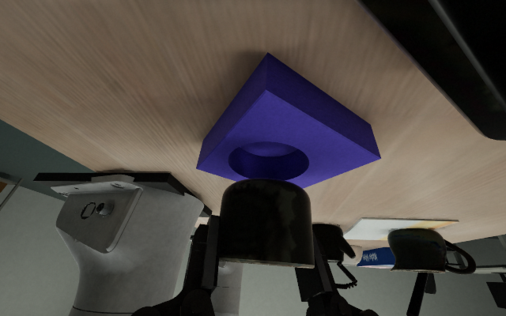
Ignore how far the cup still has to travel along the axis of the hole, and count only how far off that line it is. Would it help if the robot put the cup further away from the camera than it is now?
Yes
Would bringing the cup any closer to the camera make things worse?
Yes
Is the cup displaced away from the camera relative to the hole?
No
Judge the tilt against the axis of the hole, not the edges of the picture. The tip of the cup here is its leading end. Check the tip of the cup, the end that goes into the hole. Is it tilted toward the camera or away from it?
Toward the camera
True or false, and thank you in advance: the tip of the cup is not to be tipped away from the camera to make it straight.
False
